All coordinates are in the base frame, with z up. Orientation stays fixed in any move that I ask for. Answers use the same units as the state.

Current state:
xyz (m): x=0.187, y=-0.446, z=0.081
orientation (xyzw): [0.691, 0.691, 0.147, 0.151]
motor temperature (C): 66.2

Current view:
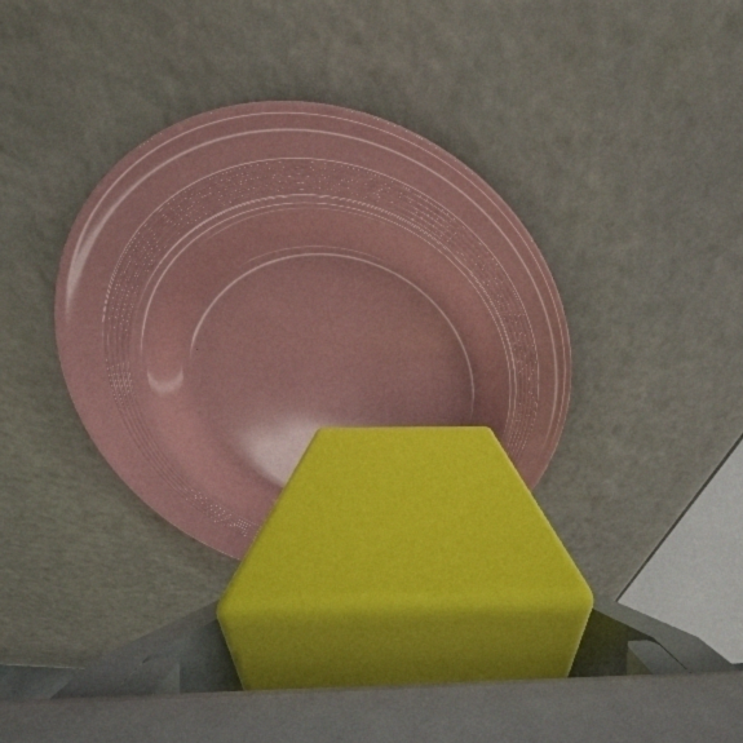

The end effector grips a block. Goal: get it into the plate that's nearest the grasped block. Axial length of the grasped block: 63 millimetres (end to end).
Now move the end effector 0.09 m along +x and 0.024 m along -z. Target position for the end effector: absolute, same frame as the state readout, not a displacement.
x=0.277, y=-0.446, z=0.057

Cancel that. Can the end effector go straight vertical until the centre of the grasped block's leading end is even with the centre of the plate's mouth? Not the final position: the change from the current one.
x=0.000, y=0.000, z=-0.024
